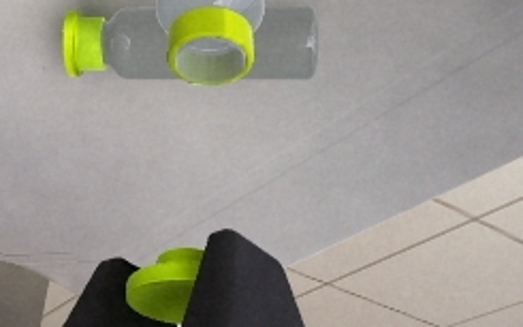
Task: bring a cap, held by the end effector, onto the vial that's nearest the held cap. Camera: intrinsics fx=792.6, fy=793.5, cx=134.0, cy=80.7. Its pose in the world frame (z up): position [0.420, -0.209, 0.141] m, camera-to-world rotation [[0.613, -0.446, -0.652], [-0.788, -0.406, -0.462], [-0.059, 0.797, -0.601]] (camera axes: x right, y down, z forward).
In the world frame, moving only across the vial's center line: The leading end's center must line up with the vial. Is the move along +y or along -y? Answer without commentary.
+y
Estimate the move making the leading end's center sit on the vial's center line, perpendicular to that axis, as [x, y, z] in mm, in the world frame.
[5.4, 1.1, 0.0]
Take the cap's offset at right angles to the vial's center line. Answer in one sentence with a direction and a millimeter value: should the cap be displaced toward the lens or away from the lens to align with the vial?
It should be displaced 5 mm toward the lens.
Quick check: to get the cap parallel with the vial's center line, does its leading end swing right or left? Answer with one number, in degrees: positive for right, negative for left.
-1
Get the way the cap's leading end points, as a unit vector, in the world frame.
[0.02, 0.00, -1.00]
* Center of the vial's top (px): (210, 61)
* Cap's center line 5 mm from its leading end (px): (188, 294)
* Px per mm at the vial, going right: 6.1
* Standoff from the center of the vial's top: 33 mm
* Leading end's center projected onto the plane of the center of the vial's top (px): (193, 79)
